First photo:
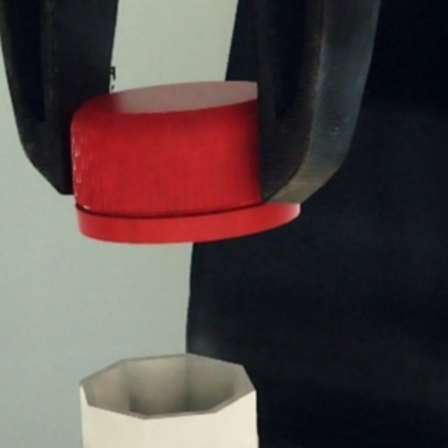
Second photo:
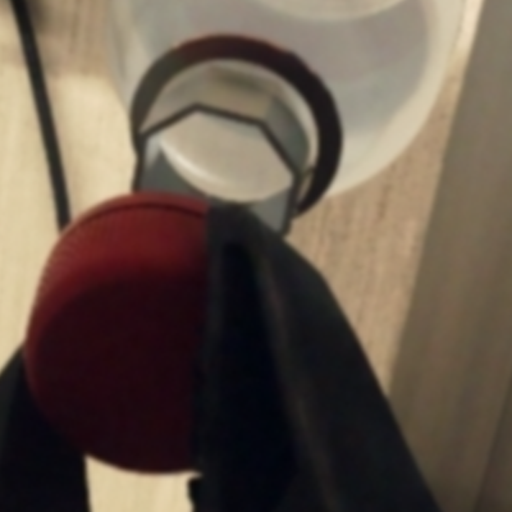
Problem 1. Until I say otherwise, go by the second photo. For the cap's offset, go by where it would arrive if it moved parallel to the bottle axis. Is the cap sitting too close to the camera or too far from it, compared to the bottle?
Too far

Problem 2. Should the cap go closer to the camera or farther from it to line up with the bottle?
Closer

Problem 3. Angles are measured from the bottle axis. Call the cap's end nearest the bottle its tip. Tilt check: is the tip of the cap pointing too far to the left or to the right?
left

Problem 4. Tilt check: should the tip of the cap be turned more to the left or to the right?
right

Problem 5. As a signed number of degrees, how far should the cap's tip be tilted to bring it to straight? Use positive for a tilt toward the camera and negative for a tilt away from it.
+3°

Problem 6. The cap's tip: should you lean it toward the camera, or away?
toward

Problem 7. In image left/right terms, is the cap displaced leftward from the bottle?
Yes

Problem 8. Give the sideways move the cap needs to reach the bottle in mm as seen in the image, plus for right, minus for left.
+0.8 mm
